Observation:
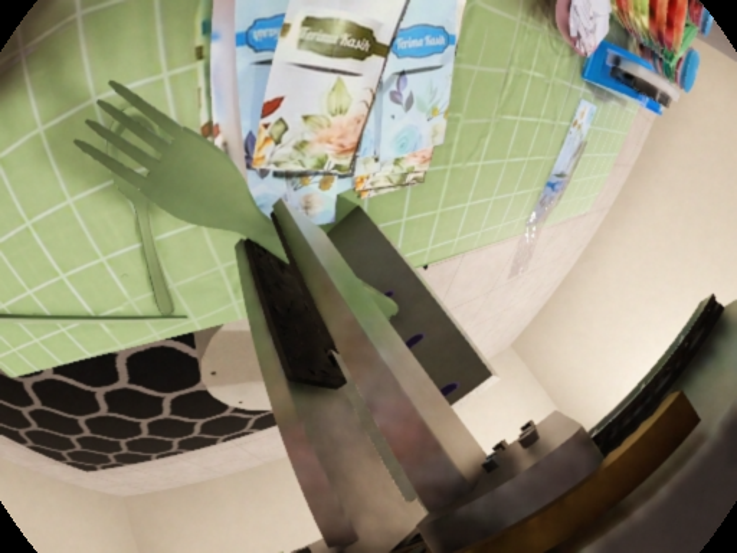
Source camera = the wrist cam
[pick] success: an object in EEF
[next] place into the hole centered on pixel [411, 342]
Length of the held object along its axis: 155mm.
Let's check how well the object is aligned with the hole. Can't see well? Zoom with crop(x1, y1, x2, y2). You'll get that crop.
crop(310, 230, 460, 380)
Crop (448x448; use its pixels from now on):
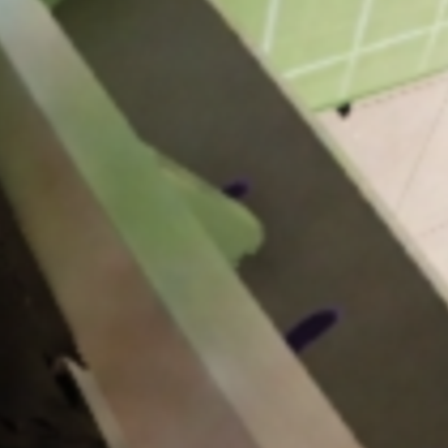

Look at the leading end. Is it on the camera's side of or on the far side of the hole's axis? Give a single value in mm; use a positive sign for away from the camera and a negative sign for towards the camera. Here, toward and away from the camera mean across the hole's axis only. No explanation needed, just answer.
+10

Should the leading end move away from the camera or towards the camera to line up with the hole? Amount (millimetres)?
towards, 10 mm

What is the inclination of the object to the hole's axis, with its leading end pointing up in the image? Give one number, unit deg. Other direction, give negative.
-2

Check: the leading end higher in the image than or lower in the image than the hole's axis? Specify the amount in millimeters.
higher, 8 mm

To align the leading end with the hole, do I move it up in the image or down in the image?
down

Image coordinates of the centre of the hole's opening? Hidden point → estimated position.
[301, 335]

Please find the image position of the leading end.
[243, 255]

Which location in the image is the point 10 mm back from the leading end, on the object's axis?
[217, 238]

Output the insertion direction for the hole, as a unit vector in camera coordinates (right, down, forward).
[0.48, 0.35, 0.80]

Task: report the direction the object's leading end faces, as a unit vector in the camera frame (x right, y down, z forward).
[0.51, 0.39, 0.77]

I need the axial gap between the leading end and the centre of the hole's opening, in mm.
19 mm

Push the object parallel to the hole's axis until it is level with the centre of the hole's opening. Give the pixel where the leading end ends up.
[281, 277]
